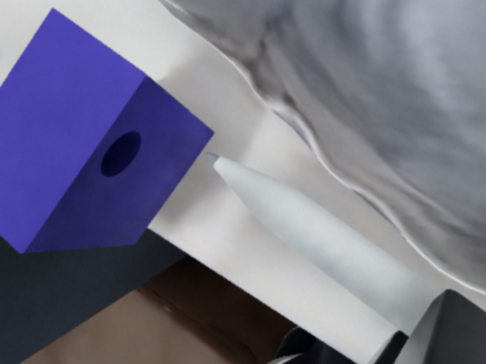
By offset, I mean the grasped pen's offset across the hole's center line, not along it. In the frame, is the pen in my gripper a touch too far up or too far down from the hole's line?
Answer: up
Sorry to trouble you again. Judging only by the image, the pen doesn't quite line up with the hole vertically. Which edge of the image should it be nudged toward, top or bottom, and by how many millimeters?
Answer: Bottom, 11 mm
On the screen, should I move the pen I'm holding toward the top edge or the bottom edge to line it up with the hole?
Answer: bottom
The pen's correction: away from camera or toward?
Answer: Toward the camera.
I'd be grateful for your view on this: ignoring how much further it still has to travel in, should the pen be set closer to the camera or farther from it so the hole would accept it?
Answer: closer
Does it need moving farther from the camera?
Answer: No.
